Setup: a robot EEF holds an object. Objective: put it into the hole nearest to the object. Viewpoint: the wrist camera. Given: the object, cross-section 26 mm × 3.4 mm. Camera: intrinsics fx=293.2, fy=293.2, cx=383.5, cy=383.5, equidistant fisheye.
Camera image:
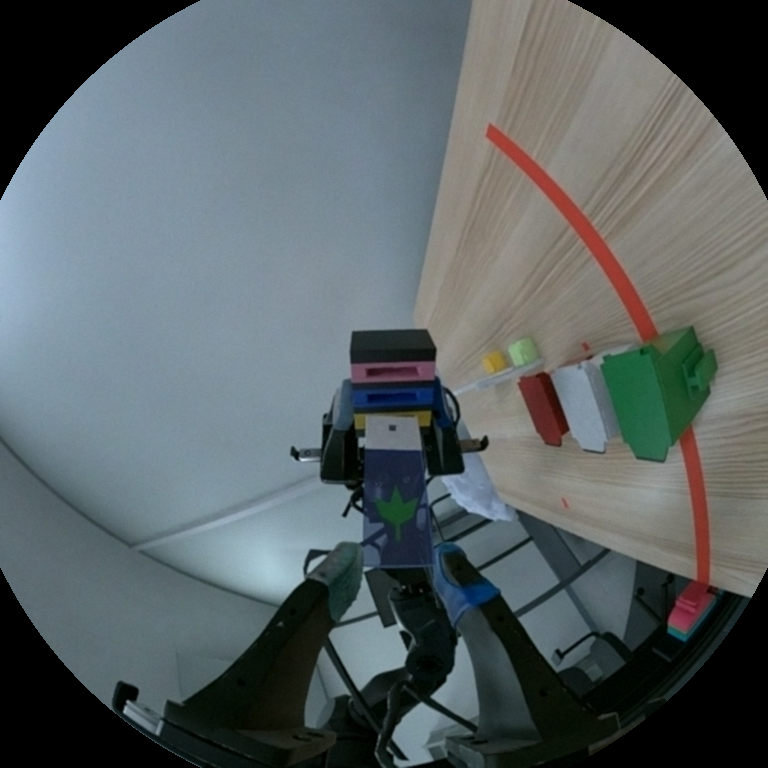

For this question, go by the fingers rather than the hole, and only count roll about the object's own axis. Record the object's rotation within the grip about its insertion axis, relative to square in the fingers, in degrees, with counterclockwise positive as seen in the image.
-6.2°
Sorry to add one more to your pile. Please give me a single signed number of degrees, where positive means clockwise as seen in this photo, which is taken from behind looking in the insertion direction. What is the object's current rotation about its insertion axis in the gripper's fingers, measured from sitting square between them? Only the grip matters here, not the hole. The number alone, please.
6.2
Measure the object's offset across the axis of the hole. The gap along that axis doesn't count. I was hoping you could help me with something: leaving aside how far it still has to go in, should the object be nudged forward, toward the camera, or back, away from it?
forward
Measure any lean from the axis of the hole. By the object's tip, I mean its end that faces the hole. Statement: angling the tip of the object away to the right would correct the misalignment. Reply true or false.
false
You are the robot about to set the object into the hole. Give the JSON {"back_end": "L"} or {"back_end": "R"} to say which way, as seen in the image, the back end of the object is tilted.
{"back_end": "L"}
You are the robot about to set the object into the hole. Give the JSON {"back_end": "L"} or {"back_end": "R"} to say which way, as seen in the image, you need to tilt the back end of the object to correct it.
{"back_end": "R"}
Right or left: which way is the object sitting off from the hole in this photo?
left
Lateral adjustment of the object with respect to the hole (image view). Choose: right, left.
Right
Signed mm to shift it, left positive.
-2.1 mm
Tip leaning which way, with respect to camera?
Toward the camera.
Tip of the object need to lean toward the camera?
No
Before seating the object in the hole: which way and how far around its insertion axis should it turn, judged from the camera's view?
counterclockwise 4.4°
